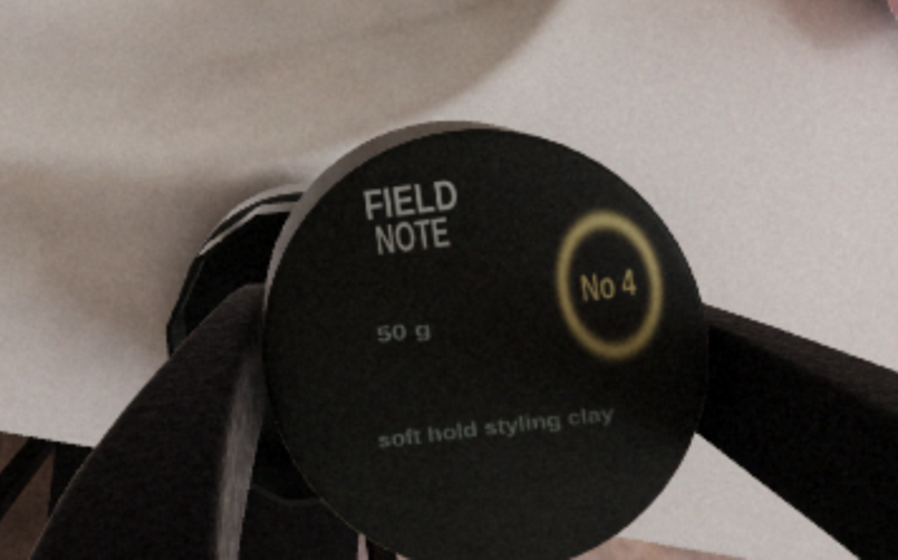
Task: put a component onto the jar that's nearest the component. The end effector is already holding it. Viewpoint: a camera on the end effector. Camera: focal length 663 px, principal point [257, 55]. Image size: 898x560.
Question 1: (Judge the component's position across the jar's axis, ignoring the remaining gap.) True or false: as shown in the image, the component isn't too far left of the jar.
True
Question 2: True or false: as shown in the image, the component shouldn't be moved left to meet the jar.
False
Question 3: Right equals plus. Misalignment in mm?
31.7 mm
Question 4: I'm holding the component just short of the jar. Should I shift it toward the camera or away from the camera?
I should shift it away from the camera.
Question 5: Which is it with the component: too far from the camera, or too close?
Too close to the camera, 7.4 mm.
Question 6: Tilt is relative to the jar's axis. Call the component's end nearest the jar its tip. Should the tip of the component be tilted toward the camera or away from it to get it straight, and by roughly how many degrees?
Away from the camera, 4°
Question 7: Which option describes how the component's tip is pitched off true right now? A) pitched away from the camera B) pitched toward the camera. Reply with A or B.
B
